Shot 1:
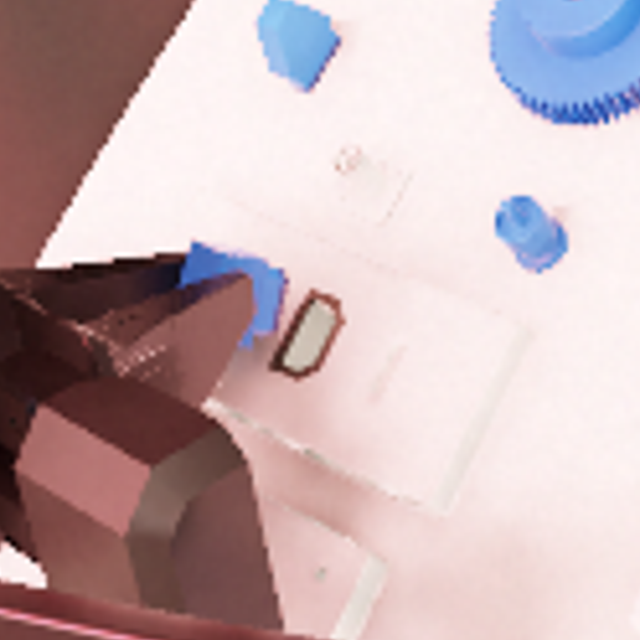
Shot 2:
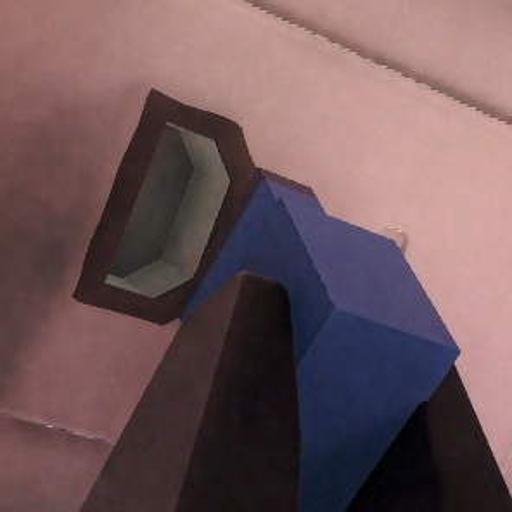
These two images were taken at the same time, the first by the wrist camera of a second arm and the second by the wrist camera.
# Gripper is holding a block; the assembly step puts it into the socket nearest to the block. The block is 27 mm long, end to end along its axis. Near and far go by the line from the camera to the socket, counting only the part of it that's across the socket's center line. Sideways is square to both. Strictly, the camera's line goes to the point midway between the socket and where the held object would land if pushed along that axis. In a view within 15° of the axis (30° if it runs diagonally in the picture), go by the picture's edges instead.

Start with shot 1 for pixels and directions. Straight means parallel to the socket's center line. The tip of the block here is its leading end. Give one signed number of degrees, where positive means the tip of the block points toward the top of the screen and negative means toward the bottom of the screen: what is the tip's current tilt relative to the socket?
22
